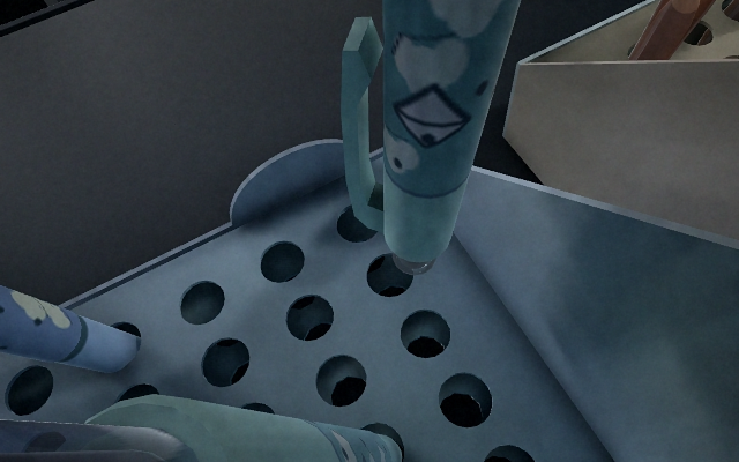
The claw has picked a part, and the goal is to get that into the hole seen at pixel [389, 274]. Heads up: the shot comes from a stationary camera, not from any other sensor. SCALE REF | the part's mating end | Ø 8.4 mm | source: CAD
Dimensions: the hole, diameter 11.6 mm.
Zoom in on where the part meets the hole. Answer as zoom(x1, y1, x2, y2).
zoom(320, 180, 600, 460)
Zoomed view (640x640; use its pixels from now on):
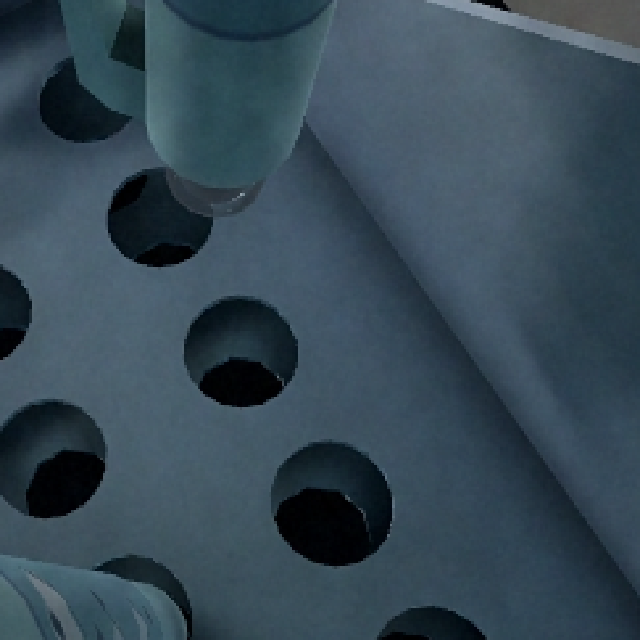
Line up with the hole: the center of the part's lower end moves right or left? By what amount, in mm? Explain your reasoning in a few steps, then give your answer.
Bottom at (214, 175), hole at (159, 216)
Gap along the axis ≈ 29.7 mm
Pushed straight in, it lands at (215, 299)
Its miss has a component of 50.5 px right
Scale that way ≈ 9.41 px/mm
Offset = 50.5 / 9.41 = 5.4 mm
So: left, 5.4 mm
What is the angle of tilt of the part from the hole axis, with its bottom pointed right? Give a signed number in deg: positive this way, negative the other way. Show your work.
Bottom at (214, 175)
20 mm back along its center line: (228, 75)
If it were straight, that would be at (213, 48)
The difference has a component of 13.3 px right
At about 14.64 px/mm, that's 13.3 / 14.64 = 0.9 mm
Its top leans asin(0.9 / 20) = 3° that way, so its bottom points left
So: -3
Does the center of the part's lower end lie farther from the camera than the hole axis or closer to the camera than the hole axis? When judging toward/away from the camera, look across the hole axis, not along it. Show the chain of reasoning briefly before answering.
Bottom at (214, 175), hole at (159, 216)
Gap along the axis ≈ 29.7 mm
Pushed straight in, it lands at (215, 299)
Its miss has a component of 86.2 px closer to the camera
Scale that way ≈ 8.81 px/mm
Offset = 86.2 / 8.81 = 9.8 mm
So: closer
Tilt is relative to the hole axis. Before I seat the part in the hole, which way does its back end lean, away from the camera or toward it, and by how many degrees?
Toward the camera, by 6 degrees.
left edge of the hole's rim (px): (105, 219)
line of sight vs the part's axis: 20°
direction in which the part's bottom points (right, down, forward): [0.03, 0.38, 0.92]
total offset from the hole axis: 11.2 mm
